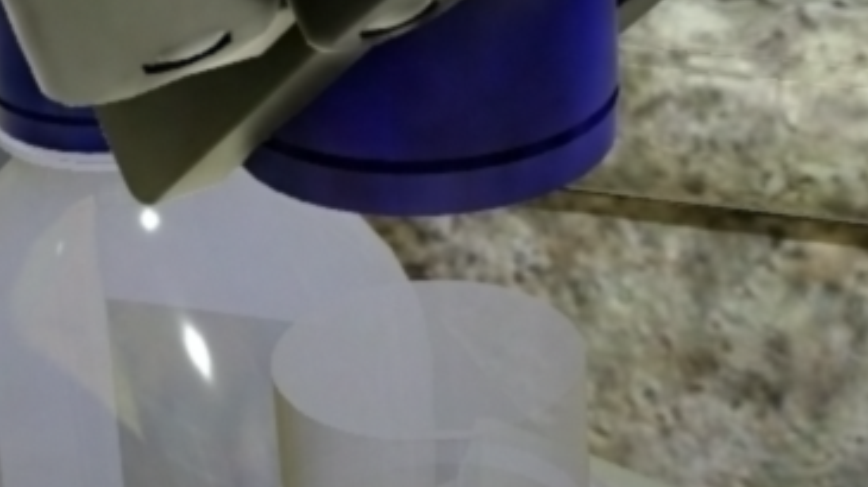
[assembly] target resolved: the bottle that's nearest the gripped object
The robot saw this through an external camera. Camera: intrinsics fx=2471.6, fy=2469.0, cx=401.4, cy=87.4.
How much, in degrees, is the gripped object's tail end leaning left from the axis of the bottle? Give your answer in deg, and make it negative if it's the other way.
0

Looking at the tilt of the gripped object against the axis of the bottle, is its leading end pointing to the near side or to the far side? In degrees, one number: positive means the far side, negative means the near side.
1

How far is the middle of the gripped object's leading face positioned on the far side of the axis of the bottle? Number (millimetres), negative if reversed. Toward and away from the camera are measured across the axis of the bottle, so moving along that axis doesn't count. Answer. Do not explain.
0

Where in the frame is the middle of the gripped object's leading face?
(423, 128)

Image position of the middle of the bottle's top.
(427, 354)

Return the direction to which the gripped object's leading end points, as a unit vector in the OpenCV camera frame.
[0.03, 0.91, 0.42]

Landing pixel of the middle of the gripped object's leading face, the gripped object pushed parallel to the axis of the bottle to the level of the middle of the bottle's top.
(432, 354)

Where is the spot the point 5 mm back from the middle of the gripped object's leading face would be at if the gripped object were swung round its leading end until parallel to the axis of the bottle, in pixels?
(421, 70)

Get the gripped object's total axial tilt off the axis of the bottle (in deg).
1
